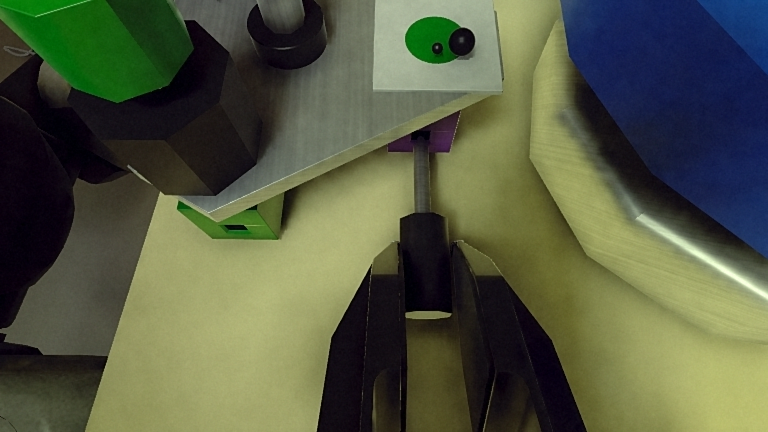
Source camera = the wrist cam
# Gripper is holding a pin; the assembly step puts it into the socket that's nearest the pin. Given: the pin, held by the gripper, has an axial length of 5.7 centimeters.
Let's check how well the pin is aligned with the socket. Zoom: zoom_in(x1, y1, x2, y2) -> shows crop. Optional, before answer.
zoom_in(370, 110, 480, 220)
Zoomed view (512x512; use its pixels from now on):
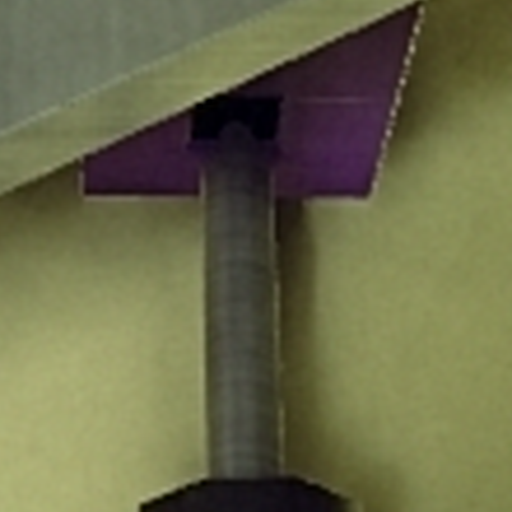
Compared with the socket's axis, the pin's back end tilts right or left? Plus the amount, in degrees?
1° right
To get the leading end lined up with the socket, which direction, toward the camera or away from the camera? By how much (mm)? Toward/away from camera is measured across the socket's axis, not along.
2 mm away
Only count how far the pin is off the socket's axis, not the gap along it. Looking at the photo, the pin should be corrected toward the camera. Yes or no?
No
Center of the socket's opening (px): (236, 123)
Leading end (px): (234, 126)
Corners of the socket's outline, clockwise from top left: (194, 98), (283, 98), (276, 147), (191, 147)
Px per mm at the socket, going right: 14.1
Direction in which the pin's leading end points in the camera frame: [0.01, -0.93, 0.38]
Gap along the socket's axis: 2 mm
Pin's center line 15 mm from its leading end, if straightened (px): (237, 318)
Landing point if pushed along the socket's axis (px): (234, 107)
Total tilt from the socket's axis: 1°
